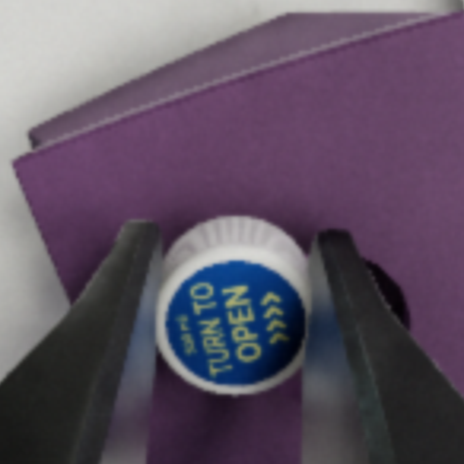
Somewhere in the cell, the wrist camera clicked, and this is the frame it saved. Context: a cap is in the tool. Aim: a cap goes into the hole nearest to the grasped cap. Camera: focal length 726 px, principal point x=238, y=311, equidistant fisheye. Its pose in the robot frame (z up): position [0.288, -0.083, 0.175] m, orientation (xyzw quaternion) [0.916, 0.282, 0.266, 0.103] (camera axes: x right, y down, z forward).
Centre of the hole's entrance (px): x=327, y=332
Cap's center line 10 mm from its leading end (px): x=235, y=311
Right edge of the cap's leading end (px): x=312, y=286
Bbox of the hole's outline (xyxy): [243, 251, 410, 405]
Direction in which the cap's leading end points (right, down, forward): [-0.02, -0.43, 0.90]
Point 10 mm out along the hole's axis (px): x=330, y=353
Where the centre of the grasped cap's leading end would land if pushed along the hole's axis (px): x=235, y=284
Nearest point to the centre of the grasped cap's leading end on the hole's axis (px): x=328, y=337
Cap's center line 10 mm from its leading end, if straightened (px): x=231, y=308

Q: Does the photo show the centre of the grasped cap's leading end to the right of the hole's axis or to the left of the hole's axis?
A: Left

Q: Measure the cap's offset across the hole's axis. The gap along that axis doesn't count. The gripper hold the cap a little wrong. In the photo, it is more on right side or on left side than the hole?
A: Left side

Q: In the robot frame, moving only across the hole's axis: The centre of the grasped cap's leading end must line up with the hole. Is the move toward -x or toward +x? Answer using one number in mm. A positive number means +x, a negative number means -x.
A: +19.0

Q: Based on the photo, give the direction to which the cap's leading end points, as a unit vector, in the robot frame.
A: [0.28, 0.31, -0.91]

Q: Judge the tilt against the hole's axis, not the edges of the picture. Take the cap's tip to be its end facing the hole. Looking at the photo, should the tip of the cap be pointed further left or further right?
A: It should be pointed further right.

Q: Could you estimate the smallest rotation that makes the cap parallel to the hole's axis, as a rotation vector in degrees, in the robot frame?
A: [0, -5, -2]

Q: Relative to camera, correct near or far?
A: Far

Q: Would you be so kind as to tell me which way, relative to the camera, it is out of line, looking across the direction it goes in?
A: Toward the camera

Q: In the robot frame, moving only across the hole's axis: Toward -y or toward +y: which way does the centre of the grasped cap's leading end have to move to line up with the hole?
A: +y
